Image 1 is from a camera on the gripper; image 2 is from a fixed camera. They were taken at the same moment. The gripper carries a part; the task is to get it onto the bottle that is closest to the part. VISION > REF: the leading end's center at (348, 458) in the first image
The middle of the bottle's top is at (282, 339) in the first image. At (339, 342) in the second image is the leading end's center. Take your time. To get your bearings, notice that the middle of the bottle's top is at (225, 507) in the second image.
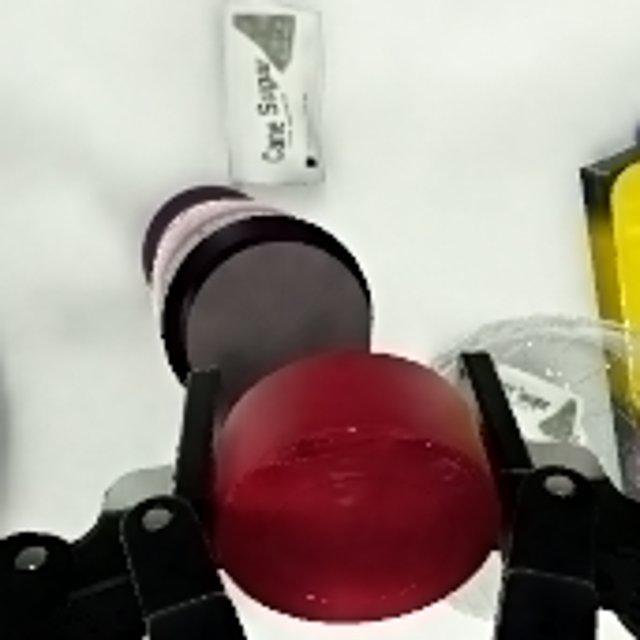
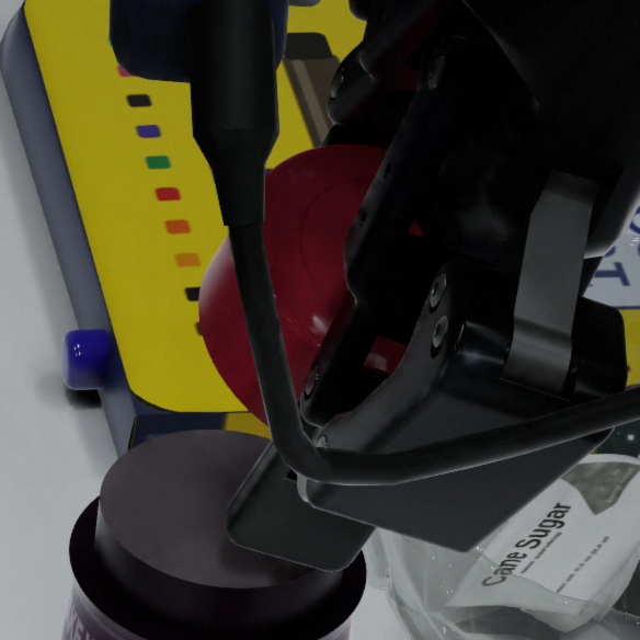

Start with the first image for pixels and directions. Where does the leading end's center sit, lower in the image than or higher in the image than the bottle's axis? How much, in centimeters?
lower, 1.5 cm
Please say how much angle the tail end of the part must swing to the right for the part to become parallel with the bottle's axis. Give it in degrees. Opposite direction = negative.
11.6
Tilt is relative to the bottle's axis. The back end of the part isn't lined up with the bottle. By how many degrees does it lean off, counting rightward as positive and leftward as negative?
-11.6°
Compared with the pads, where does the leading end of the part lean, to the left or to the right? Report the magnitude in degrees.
left, 0.4 deg
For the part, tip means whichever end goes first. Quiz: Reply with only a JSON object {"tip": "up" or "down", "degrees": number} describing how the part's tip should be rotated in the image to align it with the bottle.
{"tip": "down", "degrees": 17.1}
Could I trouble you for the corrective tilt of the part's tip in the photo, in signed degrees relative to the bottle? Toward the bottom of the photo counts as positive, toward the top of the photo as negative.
+17.1°
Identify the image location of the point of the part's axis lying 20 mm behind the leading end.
(358, 535)
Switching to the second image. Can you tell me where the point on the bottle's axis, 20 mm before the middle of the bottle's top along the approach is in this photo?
(237, 412)
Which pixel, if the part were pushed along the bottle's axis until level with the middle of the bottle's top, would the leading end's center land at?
(315, 503)
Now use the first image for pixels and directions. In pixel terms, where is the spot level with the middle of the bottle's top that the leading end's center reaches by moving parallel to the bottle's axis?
(304, 399)
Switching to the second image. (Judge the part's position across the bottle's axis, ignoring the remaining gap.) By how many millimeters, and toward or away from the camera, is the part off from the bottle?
4 mm away from the camera.
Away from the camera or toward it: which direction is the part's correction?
Toward the camera.
